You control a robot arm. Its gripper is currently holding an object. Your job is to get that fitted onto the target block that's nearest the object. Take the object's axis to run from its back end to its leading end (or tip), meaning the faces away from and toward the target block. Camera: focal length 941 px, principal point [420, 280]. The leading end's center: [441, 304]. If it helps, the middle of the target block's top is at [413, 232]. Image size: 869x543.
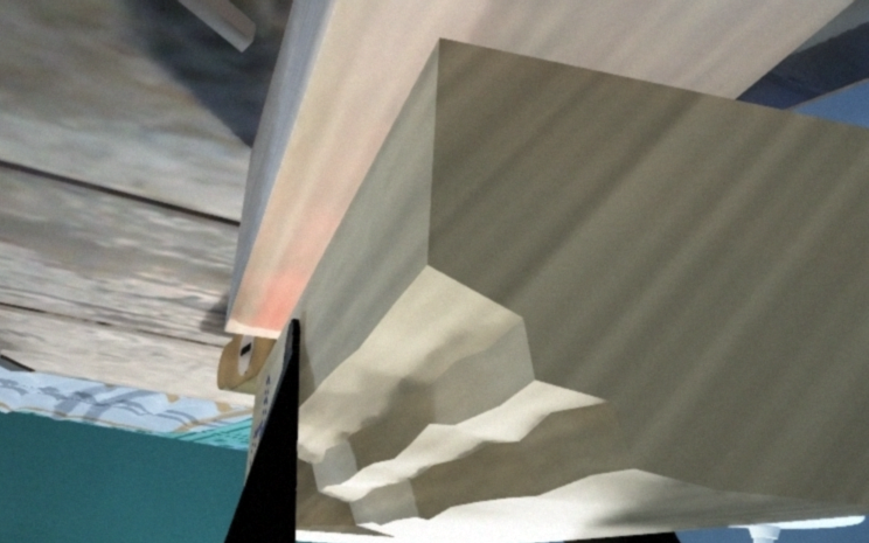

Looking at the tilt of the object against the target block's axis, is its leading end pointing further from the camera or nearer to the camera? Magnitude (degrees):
0°

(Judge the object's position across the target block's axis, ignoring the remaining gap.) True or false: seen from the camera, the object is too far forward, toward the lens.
False

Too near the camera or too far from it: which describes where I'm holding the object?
Too far from it.

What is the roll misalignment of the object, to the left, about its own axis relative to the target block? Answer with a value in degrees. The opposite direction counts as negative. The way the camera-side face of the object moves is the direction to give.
0

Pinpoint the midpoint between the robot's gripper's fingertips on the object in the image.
[435, 351]

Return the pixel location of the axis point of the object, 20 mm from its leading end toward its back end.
[430, 489]

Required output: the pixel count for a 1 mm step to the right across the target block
9.3

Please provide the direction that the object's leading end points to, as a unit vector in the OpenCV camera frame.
[0.06, -0.95, 0.32]

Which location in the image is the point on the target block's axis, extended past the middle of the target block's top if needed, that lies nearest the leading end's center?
[408, 288]

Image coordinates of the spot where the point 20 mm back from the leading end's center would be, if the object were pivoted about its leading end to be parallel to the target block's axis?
[428, 488]

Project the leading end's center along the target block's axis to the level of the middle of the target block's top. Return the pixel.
[445, 250]

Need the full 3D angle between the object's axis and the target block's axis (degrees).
1°
